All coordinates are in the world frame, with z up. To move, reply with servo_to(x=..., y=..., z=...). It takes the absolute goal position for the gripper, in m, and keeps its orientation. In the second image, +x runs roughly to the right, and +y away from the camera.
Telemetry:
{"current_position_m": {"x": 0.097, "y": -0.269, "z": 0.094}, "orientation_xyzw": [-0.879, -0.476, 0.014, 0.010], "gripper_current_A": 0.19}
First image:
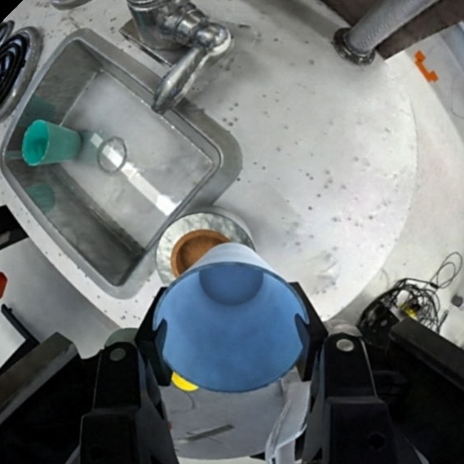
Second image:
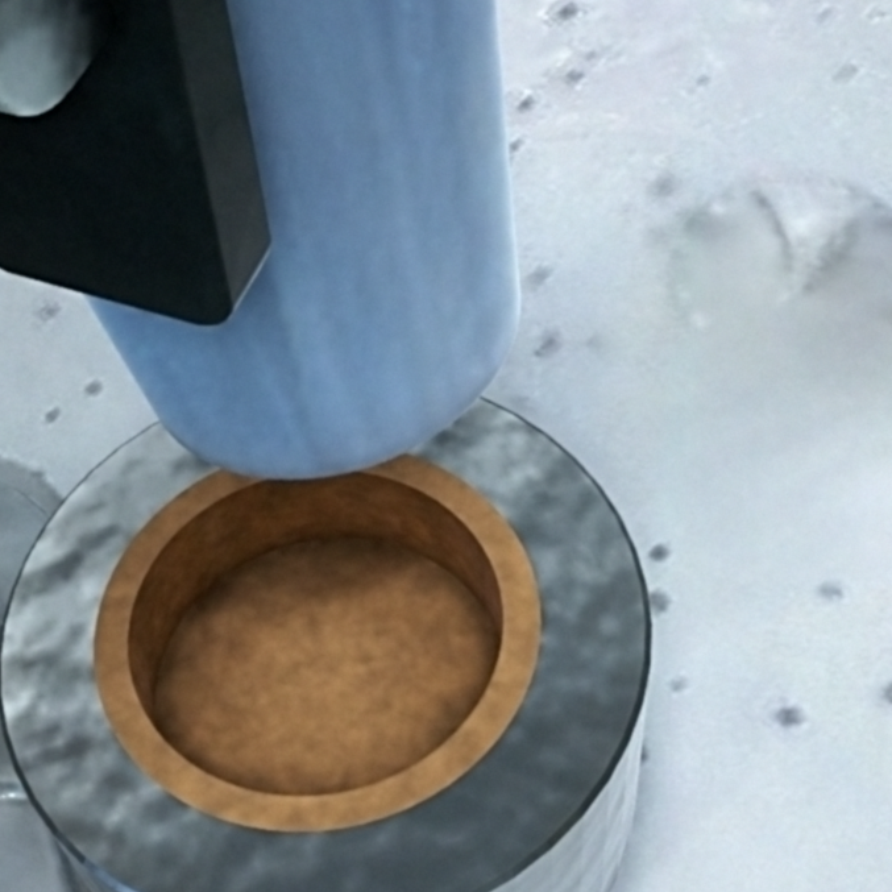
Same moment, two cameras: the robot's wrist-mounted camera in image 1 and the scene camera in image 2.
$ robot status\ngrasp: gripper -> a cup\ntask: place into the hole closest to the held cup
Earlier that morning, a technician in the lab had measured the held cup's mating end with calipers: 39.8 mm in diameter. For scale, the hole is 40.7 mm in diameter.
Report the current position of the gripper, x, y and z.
{"x": 0.097, "y": -0.269, "z": 0.094}
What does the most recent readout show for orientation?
[-0.879, -0.476, 0.014, 0.010]
